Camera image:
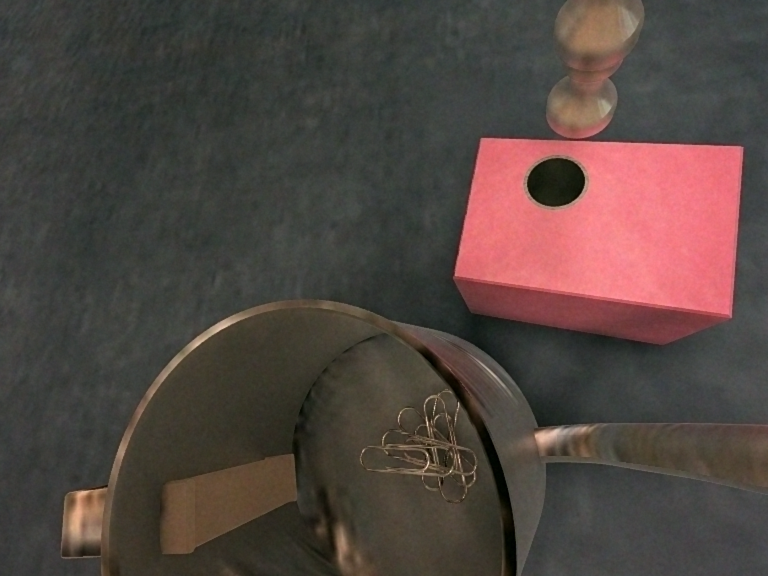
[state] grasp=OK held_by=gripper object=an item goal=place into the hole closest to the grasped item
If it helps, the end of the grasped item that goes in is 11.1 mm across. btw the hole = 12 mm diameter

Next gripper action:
Move the item 1.8 mm left and 2.2 mm toward the camera. Then push it straight in.
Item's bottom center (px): (578, 113)
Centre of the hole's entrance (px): (555, 182)
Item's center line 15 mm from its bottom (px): (594, 46)
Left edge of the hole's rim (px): (527, 179)
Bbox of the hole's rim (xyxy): [527, 158, 585, 206]
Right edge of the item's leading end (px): (612, 115)
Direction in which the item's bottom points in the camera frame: [0.27, 0.26, 0.93]
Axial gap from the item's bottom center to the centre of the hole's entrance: 21.3 mm
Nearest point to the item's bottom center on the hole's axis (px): (565, 124)
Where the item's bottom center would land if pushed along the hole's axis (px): (565, 173)
